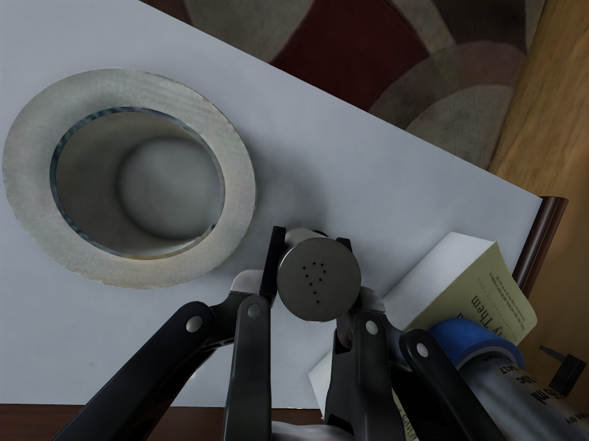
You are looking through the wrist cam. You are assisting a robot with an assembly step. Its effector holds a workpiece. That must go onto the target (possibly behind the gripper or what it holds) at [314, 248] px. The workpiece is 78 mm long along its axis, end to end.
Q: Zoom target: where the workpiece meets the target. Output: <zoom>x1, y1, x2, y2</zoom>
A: <zoom>210, 200, 390, 380</zoom>
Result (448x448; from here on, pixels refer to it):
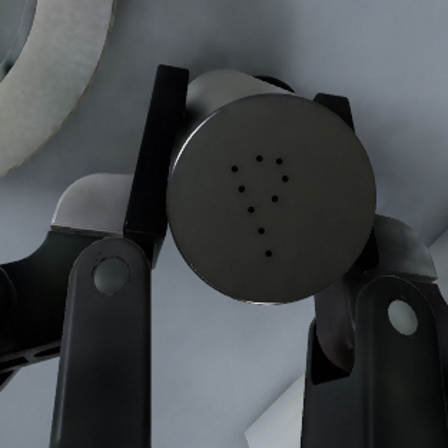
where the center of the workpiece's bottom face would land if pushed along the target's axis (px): (218, 110)
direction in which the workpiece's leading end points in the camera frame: [-0.06, -0.01, 1.00]

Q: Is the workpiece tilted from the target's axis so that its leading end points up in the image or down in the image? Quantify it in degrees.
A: down, 7.2°

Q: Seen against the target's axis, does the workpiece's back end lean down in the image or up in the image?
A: up
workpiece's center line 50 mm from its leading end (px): (246, 154)
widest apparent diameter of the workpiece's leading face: 96 px
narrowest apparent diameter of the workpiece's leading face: 94 px
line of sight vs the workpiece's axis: 10.5°
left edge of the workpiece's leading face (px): (176, 118)
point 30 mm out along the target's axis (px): (292, 151)
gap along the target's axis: 8.4 mm

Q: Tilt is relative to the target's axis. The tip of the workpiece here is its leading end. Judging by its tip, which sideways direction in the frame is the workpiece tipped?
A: Right

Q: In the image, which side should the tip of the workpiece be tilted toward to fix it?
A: Left
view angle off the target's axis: 24.5°
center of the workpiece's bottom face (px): (224, 116)
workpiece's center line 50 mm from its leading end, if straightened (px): (277, 181)
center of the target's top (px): (260, 121)

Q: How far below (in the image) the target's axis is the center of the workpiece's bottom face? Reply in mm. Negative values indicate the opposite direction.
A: -5.0

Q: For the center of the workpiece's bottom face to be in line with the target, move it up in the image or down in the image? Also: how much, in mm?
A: down, 5.0 mm
